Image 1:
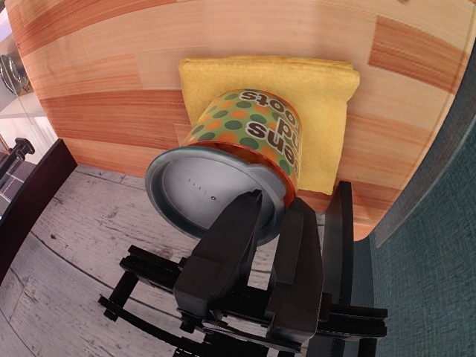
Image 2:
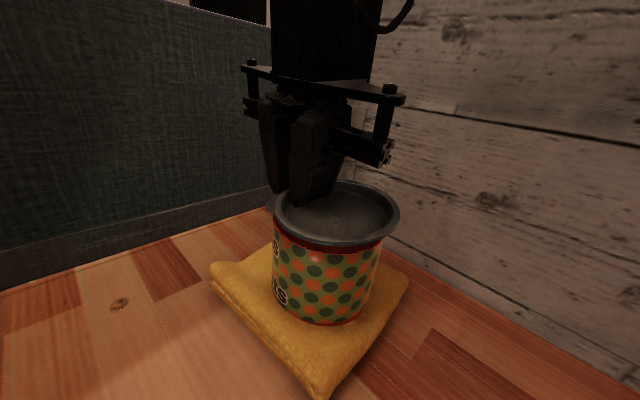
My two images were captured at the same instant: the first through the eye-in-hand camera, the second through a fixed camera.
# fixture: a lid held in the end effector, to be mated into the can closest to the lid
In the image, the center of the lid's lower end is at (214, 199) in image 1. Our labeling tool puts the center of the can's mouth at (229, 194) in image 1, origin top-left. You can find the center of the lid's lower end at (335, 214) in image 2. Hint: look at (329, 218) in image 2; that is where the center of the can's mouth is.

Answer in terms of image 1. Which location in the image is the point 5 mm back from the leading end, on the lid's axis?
(211, 207)
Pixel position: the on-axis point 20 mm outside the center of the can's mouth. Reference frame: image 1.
(216, 229)
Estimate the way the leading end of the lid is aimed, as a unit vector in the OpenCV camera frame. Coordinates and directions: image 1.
[0.23, -0.67, 0.71]
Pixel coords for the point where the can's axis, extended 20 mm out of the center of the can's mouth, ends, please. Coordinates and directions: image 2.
(333, 186)
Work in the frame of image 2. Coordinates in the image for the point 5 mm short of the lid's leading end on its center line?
(336, 206)
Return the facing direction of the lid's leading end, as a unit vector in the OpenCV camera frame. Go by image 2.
[-0.03, 0.88, 0.48]
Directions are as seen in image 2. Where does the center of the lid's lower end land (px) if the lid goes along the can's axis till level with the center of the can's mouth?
(334, 223)
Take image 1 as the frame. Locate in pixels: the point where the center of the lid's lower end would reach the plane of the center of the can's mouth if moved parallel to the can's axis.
(218, 190)
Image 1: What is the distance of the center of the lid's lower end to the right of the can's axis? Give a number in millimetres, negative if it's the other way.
-5.4
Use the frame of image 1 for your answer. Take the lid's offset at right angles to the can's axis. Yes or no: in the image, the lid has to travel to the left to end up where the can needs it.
No
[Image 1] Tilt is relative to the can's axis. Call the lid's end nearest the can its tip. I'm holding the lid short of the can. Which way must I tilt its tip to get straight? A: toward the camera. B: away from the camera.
A
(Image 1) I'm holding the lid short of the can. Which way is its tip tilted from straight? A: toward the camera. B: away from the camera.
B
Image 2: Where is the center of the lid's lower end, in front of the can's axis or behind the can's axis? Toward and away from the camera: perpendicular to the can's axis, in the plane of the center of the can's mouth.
In front
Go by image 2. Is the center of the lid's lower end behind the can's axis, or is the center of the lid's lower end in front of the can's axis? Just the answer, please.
In front
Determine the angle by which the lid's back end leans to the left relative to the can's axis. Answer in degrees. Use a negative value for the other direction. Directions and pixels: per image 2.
4
